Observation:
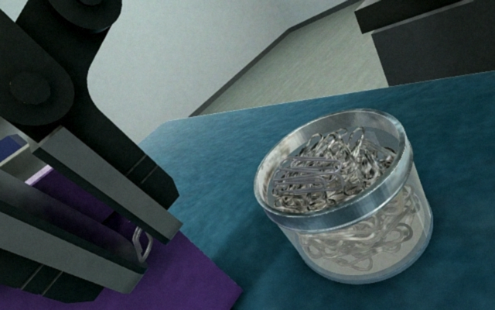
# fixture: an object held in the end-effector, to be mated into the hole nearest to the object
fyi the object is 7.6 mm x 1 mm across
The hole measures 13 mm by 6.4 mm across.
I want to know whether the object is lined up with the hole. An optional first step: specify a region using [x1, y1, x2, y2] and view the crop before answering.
[50, 190, 170, 310]
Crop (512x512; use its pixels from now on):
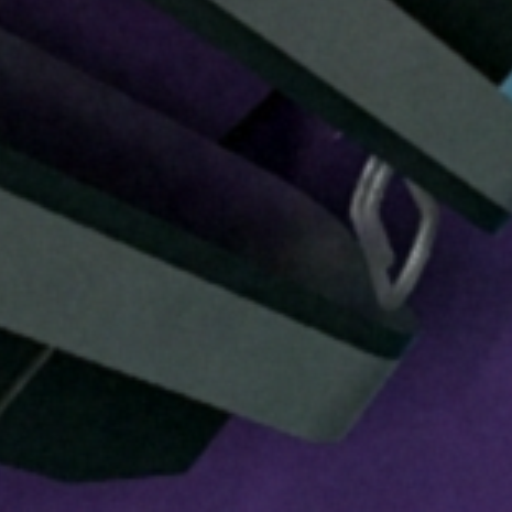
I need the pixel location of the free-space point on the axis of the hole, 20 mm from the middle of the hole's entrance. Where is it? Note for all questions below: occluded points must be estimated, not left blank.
(340, 219)
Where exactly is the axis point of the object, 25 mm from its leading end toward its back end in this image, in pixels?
(410, 243)
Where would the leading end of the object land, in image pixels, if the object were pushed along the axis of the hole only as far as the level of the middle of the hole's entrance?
(371, 157)
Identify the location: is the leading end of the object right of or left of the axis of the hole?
Right
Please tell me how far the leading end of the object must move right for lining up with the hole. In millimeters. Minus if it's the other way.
-6.3
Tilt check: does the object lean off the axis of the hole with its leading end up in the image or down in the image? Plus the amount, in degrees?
Down, 6 degrees
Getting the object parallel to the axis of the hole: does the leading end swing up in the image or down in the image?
Up
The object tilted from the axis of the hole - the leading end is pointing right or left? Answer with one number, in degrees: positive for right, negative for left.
8
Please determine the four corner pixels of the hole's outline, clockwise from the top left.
(180, 176), (321, 44), (379, 96), (247, 226)
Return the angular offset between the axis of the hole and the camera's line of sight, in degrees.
19 degrees
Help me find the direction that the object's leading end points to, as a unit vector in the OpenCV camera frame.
[-0.46, 0.05, 0.88]
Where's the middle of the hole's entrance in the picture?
(285, 134)
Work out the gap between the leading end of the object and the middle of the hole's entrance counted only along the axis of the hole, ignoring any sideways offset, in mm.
0.9 mm
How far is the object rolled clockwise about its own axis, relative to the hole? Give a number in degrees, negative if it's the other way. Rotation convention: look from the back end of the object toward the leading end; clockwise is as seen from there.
-20
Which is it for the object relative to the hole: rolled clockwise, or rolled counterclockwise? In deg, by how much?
Counterclockwise, 20 degrees
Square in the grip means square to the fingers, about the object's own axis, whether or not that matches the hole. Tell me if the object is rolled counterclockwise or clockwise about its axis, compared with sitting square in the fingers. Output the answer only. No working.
Counterclockwise
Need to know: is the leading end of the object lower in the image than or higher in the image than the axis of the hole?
Lower
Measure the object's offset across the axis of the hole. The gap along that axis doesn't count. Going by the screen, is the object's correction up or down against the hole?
The correction is up on the screen.
